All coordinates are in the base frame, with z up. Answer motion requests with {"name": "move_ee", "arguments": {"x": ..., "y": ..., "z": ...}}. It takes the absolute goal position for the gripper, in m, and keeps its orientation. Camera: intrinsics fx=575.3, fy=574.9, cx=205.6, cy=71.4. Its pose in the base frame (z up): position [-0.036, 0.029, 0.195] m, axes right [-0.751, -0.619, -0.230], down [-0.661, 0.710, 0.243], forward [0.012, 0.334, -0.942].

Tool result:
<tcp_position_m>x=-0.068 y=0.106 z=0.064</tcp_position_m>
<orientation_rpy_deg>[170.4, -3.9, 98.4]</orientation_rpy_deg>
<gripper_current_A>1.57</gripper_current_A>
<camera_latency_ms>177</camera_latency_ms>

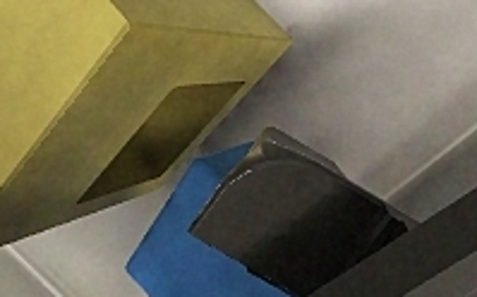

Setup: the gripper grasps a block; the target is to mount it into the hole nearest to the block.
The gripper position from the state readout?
x=-0.068 y=0.106 z=0.064
